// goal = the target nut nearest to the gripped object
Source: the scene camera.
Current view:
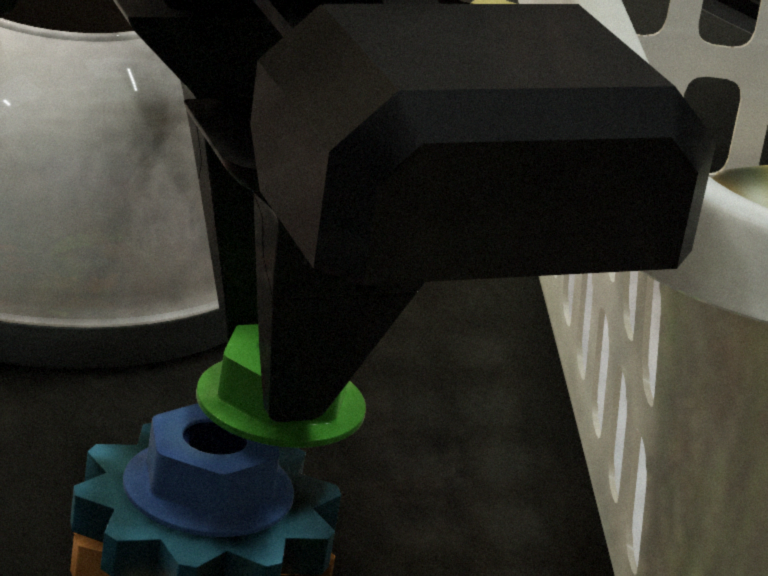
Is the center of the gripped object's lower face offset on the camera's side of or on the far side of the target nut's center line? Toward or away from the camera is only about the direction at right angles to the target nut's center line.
Far side

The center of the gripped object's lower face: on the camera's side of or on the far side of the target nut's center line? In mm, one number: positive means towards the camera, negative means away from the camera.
-11.2

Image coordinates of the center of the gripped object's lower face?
[280, 404]

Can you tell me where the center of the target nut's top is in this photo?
[215, 436]

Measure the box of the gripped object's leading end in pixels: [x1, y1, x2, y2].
[195, 361, 364, 449]

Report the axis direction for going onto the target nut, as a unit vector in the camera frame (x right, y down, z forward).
[-0.15, 0.88, 0.45]

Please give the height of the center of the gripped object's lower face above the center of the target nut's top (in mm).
2.7 mm

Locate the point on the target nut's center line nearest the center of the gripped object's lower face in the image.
[216, 424]

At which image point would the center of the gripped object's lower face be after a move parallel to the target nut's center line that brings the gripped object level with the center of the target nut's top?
[278, 415]
